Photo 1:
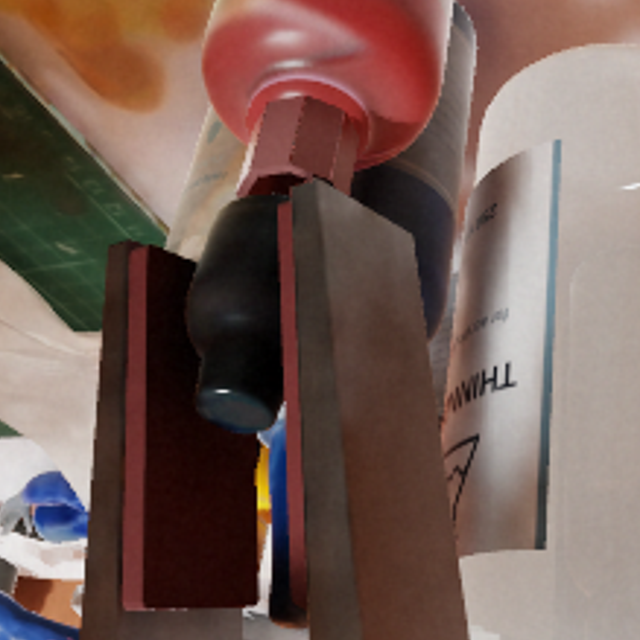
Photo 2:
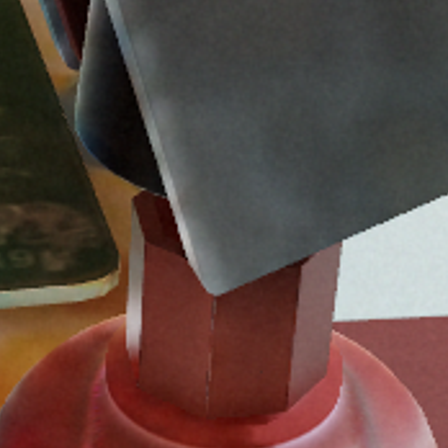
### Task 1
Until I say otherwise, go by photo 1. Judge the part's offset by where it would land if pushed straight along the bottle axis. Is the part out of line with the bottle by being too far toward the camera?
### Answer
No
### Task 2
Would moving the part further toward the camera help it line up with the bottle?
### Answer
Yes
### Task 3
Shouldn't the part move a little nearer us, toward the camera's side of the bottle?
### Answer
Yes
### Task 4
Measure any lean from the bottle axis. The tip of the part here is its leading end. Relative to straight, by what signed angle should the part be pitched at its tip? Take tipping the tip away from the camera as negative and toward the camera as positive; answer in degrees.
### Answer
+5°
